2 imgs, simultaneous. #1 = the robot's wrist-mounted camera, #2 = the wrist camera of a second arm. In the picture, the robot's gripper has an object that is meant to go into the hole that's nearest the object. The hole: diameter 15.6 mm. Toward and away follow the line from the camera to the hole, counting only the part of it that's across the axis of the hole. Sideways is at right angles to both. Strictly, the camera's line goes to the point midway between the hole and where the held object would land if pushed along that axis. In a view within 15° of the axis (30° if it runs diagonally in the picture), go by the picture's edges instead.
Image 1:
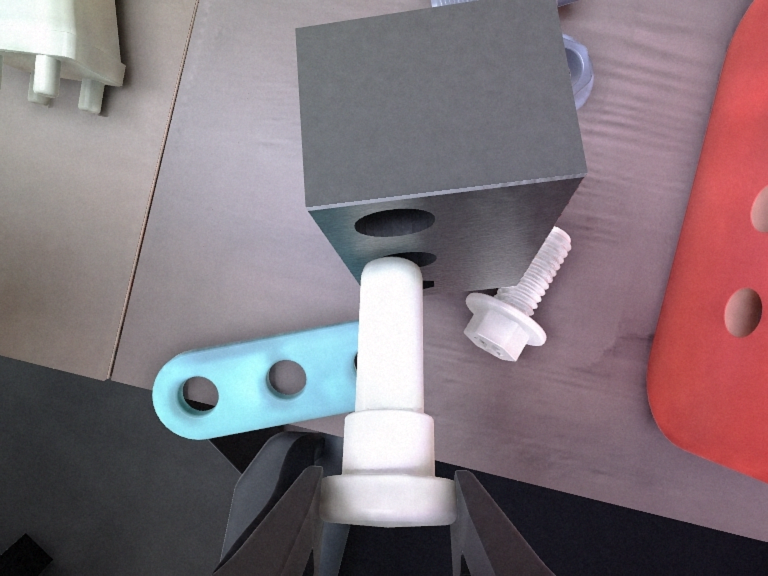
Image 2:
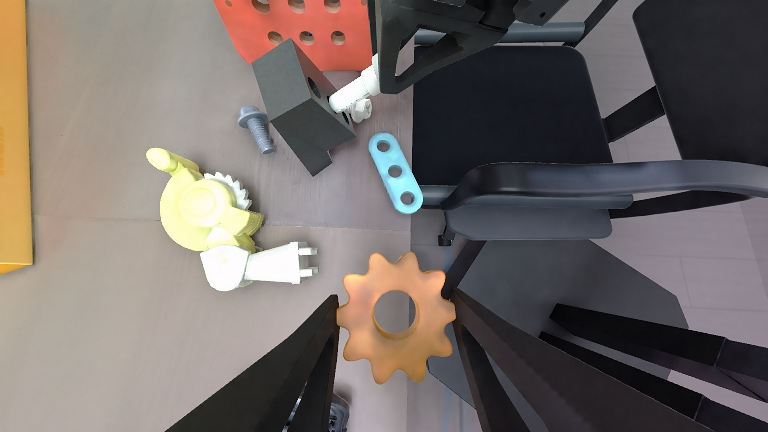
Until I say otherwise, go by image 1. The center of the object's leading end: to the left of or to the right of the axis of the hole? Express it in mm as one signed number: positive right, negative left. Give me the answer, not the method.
-3.2

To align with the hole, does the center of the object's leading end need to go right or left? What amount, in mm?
Right, 3.2 mm

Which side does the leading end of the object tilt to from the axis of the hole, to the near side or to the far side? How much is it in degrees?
Far side, 13 deg

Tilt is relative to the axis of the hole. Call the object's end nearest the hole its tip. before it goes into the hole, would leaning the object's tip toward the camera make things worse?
no

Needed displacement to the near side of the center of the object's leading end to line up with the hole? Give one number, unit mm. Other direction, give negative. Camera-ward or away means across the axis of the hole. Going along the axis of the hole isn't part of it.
-2.6

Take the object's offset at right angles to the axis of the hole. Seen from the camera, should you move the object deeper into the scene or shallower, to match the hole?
Deeper
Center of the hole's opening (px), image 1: (404, 261)
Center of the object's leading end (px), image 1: (391, 267)
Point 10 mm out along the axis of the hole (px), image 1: (408, 301)
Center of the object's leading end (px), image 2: (333, 105)
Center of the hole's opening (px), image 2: (332, 104)
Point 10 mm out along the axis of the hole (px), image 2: (342, 99)
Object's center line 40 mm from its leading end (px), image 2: (372, 81)
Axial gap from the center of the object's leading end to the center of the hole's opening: 1.8 mm
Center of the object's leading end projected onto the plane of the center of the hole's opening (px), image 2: (331, 106)
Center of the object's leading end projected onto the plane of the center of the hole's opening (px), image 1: (391, 259)
